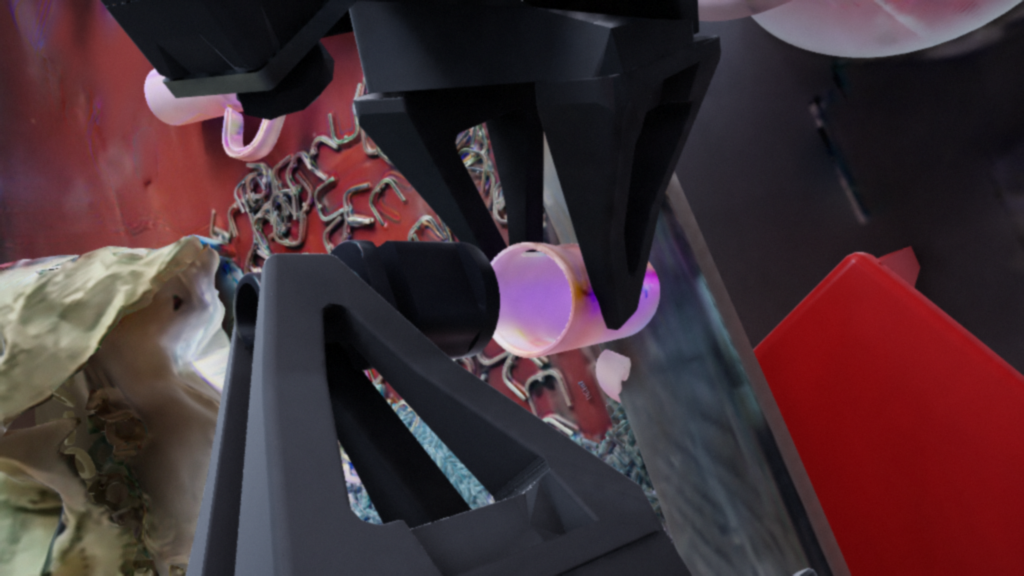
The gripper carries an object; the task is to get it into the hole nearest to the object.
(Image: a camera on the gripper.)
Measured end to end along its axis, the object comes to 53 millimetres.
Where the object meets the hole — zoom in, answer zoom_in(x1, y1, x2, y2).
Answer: zoom_in(140, 6, 710, 576)
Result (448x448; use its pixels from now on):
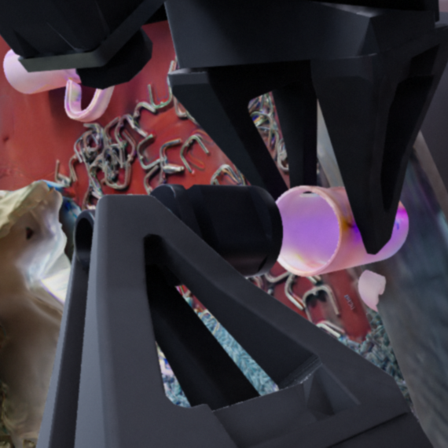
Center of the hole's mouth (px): (302, 231)
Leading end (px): (254, 230)
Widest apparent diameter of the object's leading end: 91 px
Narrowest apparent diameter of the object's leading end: 58 px
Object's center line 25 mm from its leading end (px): (183, 234)
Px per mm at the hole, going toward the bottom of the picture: 2.9
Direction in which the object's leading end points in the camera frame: [0.73, -0.03, 0.69]
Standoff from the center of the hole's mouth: 28 mm
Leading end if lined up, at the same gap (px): (254, 236)
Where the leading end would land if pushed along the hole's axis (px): (302, 226)
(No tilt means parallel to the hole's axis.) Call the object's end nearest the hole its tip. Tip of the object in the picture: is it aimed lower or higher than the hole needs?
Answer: lower
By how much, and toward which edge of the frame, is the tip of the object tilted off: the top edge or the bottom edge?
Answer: 2° toward the bottom edge
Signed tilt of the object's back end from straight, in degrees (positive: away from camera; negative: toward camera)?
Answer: +13°
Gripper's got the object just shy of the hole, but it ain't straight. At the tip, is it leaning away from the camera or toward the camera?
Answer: Toward
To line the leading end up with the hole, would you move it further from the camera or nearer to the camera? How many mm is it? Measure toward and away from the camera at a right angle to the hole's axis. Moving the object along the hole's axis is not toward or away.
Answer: 0 mm
